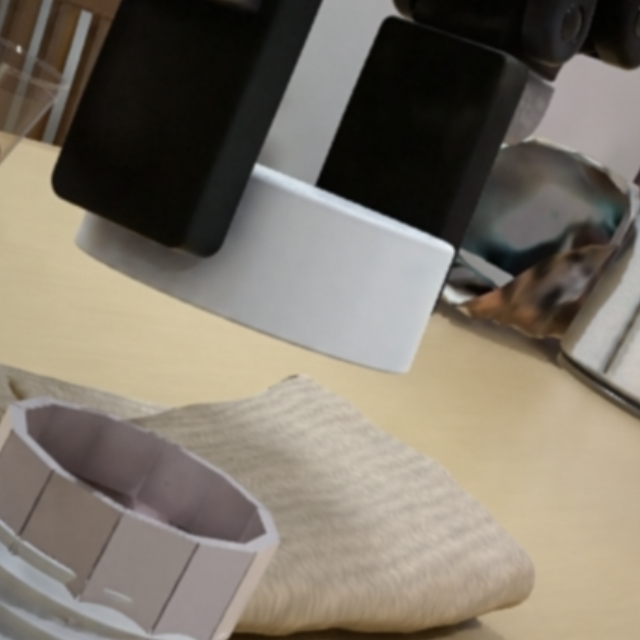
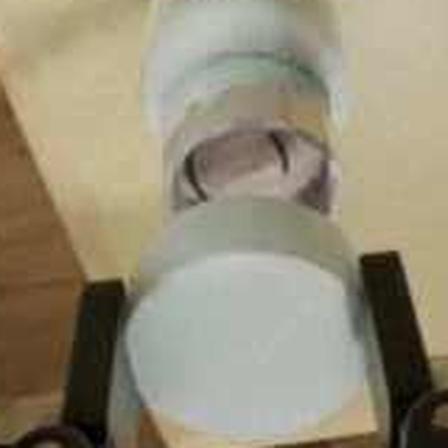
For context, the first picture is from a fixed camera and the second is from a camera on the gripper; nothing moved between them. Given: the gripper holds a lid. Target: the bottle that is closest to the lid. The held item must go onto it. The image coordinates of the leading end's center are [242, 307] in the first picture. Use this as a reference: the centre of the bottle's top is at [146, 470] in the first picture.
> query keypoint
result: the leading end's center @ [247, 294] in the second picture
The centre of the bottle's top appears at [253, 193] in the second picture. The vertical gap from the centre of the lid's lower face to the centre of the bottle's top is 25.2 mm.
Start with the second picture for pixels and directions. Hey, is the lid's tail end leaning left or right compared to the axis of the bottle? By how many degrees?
0°
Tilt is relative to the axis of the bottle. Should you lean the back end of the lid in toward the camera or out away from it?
away
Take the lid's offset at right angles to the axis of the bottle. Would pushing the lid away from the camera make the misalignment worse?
Yes
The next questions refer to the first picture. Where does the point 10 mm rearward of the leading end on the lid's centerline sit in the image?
[272, 232]
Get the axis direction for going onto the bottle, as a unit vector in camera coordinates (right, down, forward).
[-0.47, 0.87, 0.11]
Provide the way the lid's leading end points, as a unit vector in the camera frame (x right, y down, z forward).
[-0.37, 0.93, 0.03]
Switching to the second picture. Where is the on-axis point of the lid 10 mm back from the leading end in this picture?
[248, 328]
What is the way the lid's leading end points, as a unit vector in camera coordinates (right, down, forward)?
[0.03, -0.48, 0.88]
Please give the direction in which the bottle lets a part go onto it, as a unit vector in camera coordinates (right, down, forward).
[0.03, -0.60, 0.80]
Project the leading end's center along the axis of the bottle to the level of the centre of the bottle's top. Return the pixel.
[244, 205]
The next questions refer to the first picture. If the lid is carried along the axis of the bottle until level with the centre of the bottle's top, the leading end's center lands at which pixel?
[151, 481]
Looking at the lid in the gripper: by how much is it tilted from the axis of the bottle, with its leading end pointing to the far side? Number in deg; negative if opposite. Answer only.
-5
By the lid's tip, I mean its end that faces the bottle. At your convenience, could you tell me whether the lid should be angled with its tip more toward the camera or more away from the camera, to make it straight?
Away
